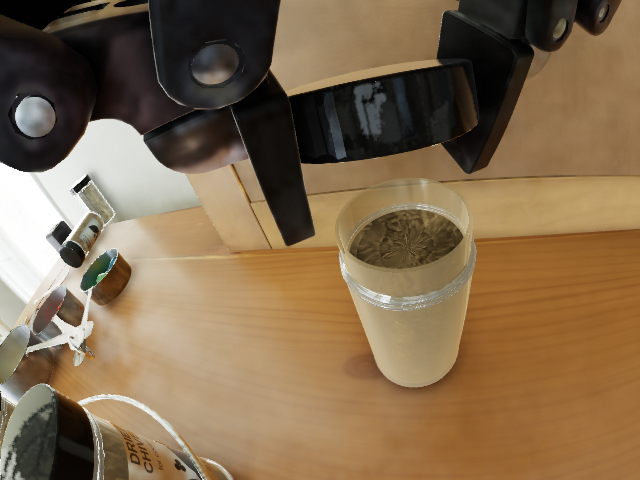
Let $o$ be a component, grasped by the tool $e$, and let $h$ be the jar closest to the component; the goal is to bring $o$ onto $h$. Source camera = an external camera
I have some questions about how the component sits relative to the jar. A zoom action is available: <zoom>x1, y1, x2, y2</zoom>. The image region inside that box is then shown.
<zoom>220, 20, 530, 330</zoom>
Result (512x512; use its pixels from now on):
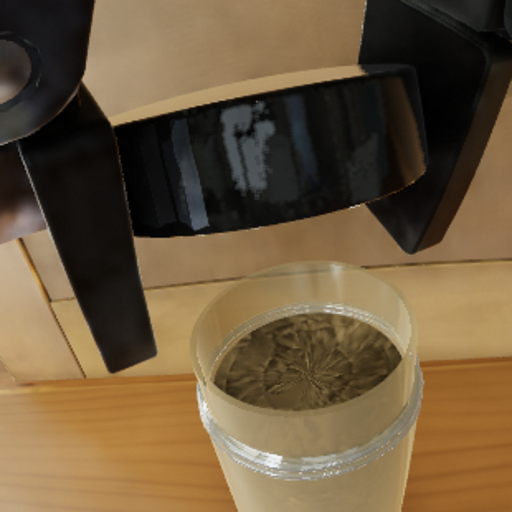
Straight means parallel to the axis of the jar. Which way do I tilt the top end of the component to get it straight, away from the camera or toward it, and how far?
Toward the camera, 10 degrees
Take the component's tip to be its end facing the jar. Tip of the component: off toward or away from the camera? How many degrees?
Toward, 10°
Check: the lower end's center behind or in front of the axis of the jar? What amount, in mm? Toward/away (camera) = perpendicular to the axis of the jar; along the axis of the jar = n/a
2 mm in front
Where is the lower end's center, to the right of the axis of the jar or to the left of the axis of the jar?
left
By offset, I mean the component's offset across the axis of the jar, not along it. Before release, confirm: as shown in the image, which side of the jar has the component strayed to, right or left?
Left
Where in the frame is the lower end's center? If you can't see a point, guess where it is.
[259, 174]
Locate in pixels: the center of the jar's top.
[301, 325]
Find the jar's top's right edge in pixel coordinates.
[414, 308]
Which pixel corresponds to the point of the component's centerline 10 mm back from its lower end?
[243, 103]
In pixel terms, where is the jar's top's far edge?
[290, 262]
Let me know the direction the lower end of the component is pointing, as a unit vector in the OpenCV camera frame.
[0.27, 0.81, 0.52]
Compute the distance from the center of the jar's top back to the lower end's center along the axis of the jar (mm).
29
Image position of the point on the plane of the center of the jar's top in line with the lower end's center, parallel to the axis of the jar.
[291, 335]
